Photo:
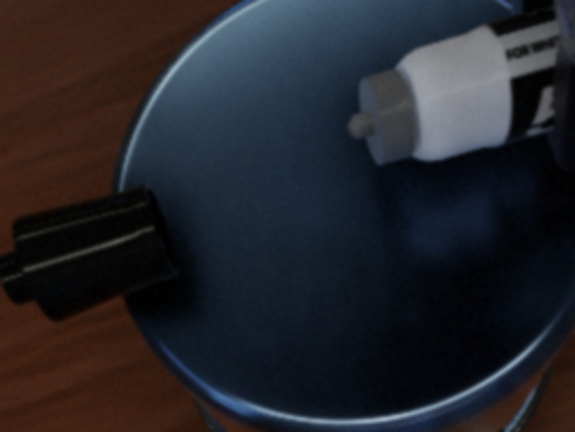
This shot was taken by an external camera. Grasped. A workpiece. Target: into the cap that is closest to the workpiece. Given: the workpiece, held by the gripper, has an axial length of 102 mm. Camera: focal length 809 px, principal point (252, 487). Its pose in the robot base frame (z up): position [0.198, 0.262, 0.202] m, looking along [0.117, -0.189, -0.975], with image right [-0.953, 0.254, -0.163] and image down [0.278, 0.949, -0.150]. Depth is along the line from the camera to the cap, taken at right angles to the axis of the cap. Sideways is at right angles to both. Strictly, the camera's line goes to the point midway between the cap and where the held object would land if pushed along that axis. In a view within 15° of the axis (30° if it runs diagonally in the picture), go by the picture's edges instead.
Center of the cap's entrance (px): (162, 229)
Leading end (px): (348, 129)
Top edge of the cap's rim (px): (148, 187)
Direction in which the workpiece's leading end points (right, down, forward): [-0.96, 0.27, 0.03]
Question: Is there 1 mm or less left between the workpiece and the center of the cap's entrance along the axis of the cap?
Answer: No
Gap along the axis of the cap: 0.0336 m
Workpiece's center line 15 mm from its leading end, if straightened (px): (441, 97)
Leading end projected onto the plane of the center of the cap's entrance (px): (148, 197)
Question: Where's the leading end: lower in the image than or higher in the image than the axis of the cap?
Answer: Higher
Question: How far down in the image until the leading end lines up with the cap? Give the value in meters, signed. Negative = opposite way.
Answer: 0.0055
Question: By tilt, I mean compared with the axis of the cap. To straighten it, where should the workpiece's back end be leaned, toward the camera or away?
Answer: It should be leaned toward the camera.
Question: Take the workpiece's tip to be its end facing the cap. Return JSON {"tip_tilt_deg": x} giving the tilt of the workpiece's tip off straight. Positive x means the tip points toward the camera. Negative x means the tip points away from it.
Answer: {"tip_tilt_deg": 4.6}
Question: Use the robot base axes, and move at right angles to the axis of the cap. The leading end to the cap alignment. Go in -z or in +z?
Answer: -z
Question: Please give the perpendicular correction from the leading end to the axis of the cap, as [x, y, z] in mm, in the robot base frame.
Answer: [0.0, 2.6, -6.4]
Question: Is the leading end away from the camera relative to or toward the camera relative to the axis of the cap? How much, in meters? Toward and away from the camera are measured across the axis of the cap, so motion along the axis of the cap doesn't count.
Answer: Hard to tell from this view: somewhere between 0.0100 m toward and 0.0020 m away. A closer look or another angle would help.
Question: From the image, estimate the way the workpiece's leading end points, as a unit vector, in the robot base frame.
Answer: [1.00, 0.01, 0.09]
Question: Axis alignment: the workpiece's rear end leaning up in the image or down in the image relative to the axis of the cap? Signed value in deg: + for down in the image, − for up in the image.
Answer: 2.1
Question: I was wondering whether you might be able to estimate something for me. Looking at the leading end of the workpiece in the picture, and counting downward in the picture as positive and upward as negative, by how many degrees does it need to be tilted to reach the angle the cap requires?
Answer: +2.1°
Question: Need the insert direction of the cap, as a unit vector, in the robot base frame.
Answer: [1.00, 0.00, 0.00]
